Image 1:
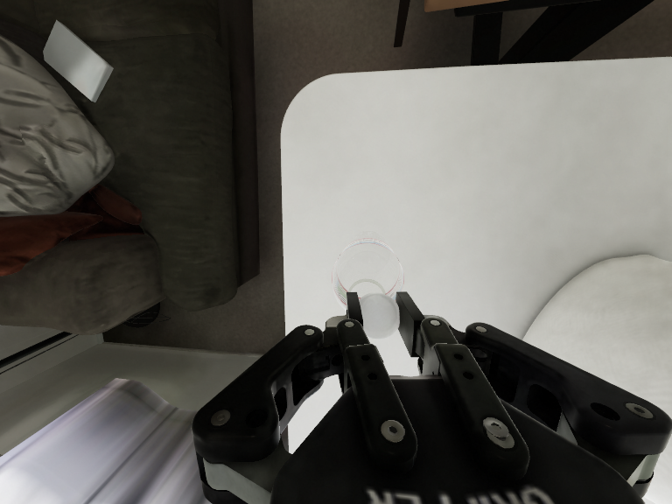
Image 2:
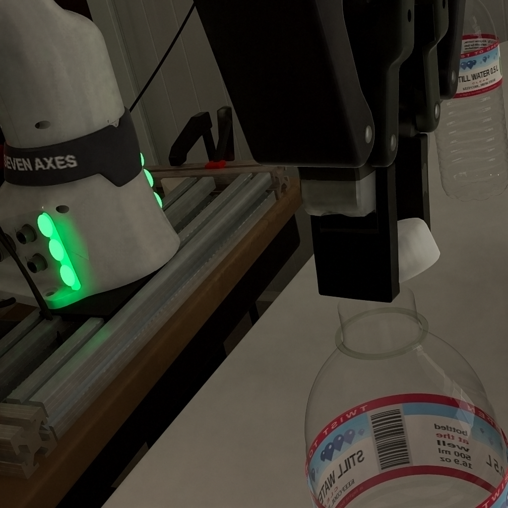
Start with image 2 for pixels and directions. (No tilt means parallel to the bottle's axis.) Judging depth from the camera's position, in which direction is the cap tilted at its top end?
Away from the camera's position

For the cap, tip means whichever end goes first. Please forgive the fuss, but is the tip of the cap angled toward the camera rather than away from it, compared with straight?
Yes

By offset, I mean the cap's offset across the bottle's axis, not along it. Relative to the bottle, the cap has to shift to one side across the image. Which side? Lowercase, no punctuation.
left

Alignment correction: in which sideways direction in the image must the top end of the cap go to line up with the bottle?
Right

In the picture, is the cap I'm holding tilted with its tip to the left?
No

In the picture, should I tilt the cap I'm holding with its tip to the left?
Yes

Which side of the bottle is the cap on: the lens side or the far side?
the far side

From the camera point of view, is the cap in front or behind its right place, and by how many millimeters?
Behind, 3.7 mm

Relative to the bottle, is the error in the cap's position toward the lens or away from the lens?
Away from the lens
